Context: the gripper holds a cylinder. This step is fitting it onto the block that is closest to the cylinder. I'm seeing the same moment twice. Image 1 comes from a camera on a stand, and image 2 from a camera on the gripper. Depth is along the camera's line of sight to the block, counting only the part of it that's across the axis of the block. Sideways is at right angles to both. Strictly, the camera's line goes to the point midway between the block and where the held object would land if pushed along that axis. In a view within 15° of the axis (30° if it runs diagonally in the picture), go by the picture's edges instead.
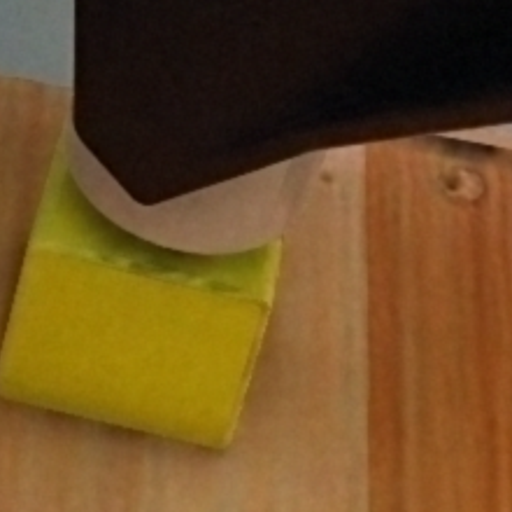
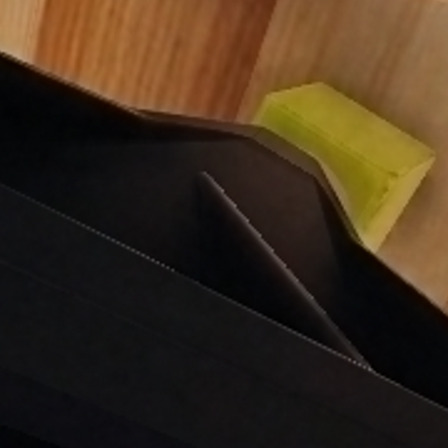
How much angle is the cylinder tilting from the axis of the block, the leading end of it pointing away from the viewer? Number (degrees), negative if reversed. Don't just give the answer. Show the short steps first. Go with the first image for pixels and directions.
If it were straight, the cylinder would be seen about 45° from end-on
It's seen about 46° from end-on
Its back end leans 46 - 45 = 1° away from the viewer, so its leading end points toward the viewer
Answer: -1
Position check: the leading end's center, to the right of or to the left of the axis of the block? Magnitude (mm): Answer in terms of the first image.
right, 0.9 mm
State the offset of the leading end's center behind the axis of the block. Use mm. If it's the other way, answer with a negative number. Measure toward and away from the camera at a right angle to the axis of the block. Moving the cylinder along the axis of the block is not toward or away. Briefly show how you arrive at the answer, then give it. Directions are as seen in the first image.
The first image: leading end at [188, 165], block at [173, 184]
The second image: leading end at [277, 221], block at [291, 201]
Let g be the gap along the axis, d the offset away from the first image's camera, and s the offset to the right in the first image
s ≈ 0.9 mm
In the first image it looks 2.6 mm out along the axis: 0.71 g + 0.71 d = 2.6
In the second image it looks 3.9 mm out along the axis: 0.45 g - 0.79 d - 0.43 s = 3.9
Solving: g = 5.8 mm, d = -2.1 mm
Answer: -2.1
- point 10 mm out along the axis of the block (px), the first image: [190, 125]
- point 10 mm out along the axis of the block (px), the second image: [268, 213]
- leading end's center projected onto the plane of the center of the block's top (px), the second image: [289, 213]
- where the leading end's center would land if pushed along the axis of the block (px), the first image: [178, 199]
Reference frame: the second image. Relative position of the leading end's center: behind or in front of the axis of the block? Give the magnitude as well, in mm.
behind, 1.5 mm
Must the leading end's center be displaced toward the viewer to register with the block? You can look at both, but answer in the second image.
yes
